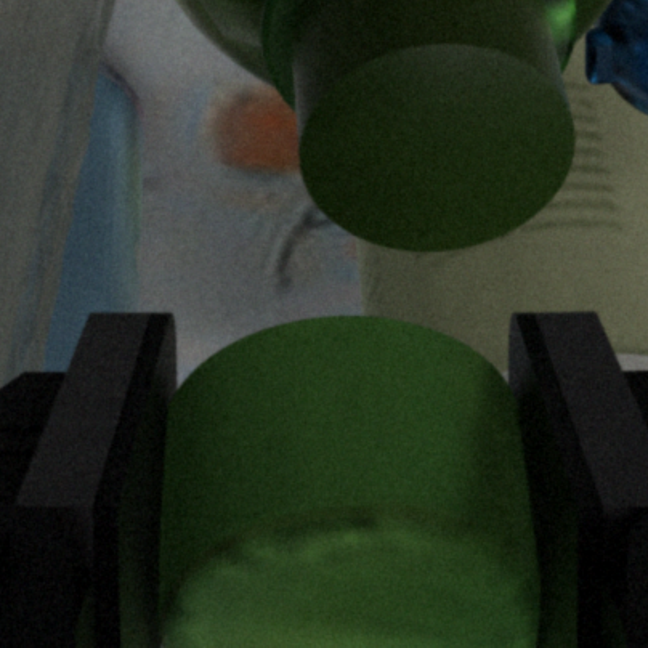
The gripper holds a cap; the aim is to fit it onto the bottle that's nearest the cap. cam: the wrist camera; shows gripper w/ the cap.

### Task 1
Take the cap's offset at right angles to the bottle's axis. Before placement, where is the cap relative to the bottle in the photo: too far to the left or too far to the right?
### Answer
It's too far to the left.
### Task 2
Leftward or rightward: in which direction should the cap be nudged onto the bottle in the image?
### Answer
Rightward
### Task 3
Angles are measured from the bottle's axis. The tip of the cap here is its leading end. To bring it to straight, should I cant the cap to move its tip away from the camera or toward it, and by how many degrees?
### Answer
Tip away from the camera, 2°
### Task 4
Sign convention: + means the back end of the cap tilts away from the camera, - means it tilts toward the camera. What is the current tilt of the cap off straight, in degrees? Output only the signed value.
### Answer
+2
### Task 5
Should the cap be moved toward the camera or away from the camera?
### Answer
toward the camera
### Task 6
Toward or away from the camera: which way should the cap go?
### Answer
Toward the camera
